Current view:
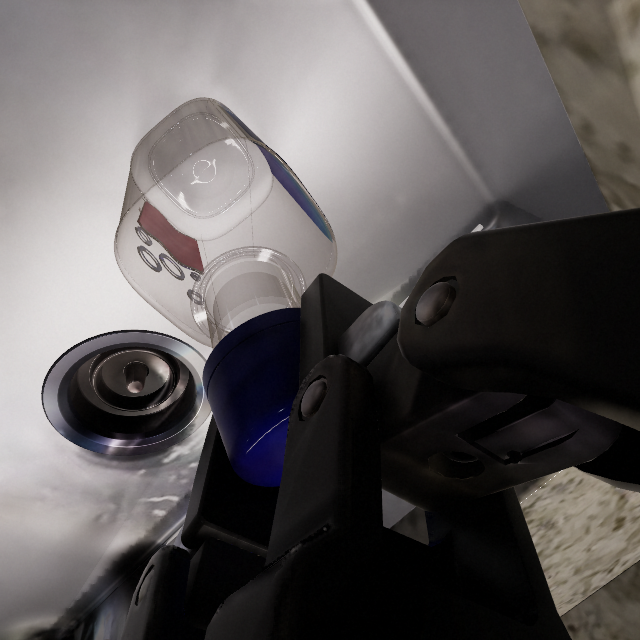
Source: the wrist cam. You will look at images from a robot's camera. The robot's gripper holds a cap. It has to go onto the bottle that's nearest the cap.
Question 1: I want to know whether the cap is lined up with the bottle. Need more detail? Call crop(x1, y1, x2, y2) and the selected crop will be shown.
crop(150, 220, 360, 430)
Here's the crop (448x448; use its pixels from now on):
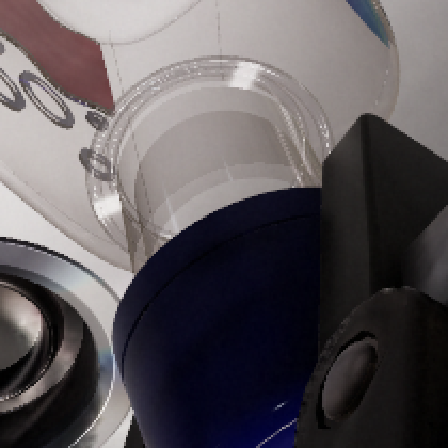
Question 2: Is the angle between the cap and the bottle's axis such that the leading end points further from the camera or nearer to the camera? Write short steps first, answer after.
If it were straight, the cap would be seen about 39° from end-on
It's seen about 53° from end-on
Its back end leans 53 - 39 = 14° further from the camera, so its leading end points nearer to the camera
So: nearer
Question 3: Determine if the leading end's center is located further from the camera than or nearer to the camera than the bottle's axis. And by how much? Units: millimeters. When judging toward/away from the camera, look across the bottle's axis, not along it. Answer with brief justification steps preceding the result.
Leading end at [263, 302], bottle at [248, 261]
Gap along the axis ≈ 10.7 mm
Pushed straight on, it lands at [243, 245]
Its miss has a component of 16.8 px nearer to the camera
Scale that way ≈ 7.25 px/mm
Offset = 16.8 / 7.25 = 2.3 mm
So: 2.3 mm nearer
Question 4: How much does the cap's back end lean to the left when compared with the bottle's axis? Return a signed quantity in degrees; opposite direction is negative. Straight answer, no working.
-5
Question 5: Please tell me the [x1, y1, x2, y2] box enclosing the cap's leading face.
[110, 184, 400, 401]
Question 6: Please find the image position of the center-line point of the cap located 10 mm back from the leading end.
[300, 377]
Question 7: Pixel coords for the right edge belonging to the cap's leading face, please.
[400, 241]
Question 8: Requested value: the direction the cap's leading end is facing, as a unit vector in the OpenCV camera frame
[-0.42, -0.65, 0.63]
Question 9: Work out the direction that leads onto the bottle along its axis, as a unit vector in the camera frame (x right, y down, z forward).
[-0.30, -0.51, 0.80]
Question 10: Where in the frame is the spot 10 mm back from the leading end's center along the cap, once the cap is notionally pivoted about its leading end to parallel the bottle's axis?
[286, 365]
